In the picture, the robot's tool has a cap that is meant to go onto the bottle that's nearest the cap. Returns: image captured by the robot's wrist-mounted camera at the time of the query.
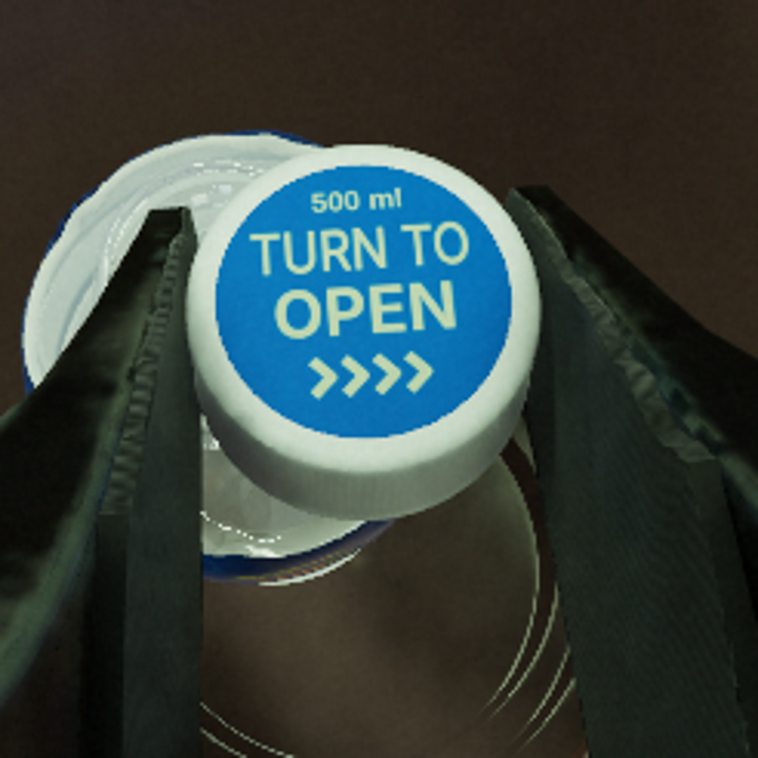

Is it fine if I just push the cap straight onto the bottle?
Not yet. Swing the cap's rear end 10.8° toward the bottom of the picture, pivoting on its bottom. Shift the cap 14.5 mm left and 11.6 mm toward the top of the picture. Then guide it straight on.
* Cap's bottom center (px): (361, 358)
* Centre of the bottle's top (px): (218, 271)
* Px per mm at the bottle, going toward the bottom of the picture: 9.4
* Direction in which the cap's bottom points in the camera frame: [0.01, 0.46, 0.89]

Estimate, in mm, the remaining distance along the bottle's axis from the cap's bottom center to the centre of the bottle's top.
Unclear when looking along the axis: probably 2 to 19 mm. A look from the side would settle it.
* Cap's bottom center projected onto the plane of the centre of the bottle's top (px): (357, 382)
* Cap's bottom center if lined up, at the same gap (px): (208, 237)
